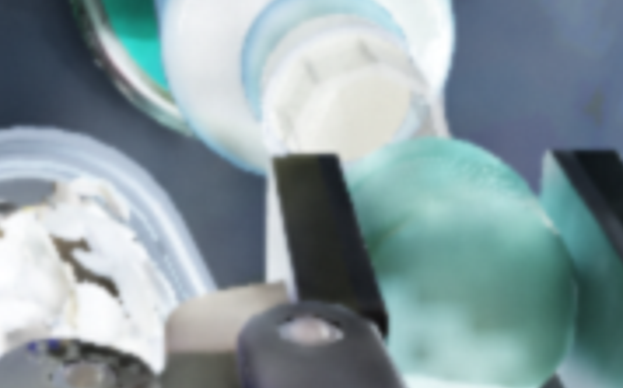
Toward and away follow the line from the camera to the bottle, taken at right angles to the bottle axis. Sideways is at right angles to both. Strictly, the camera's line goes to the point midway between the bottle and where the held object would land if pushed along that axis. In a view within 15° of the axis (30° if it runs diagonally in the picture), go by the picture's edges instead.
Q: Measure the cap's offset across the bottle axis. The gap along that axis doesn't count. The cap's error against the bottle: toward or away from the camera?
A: Away
